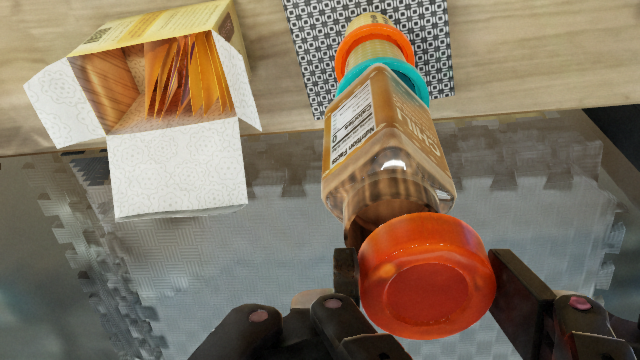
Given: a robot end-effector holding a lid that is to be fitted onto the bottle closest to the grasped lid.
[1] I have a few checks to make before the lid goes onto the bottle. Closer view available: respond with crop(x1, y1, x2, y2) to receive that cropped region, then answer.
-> crop(290, 100, 550, 360)
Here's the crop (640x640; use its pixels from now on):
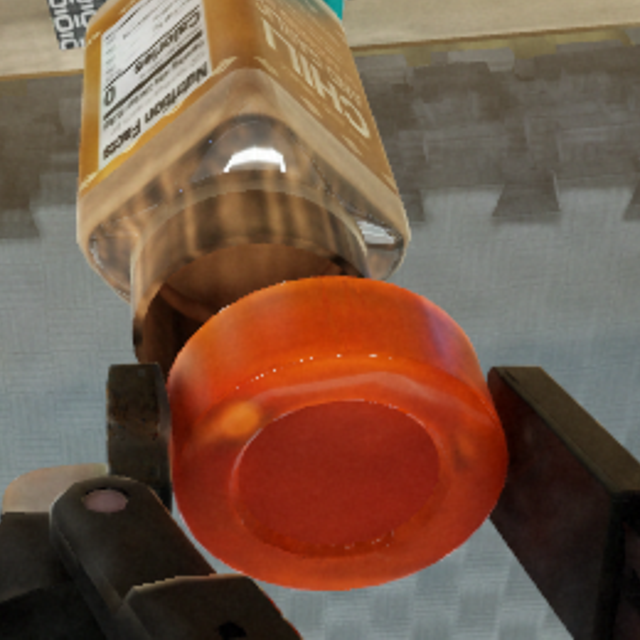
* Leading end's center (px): [320, 402]
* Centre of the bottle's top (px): [255, 335]
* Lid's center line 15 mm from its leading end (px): [339, 481]
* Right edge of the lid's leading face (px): [482, 377]
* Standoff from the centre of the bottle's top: 13 mm
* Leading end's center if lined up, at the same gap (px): [264, 396]
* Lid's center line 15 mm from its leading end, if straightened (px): [336, 484]
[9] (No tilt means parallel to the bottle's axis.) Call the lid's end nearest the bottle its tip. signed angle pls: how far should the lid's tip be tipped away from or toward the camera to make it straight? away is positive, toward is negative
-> -2°
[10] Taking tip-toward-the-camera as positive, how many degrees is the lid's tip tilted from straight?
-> -2 degrees
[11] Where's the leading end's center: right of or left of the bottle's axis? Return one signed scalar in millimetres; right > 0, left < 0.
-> 8
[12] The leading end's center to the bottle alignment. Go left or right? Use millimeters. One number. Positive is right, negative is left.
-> -8
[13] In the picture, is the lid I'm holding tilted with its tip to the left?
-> Yes
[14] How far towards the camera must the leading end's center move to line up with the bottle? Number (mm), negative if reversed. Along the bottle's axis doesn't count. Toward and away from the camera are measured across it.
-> 3
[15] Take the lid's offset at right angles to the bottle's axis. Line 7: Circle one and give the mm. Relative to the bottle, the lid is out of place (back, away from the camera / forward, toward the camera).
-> Back, away from the camera, 3 mm
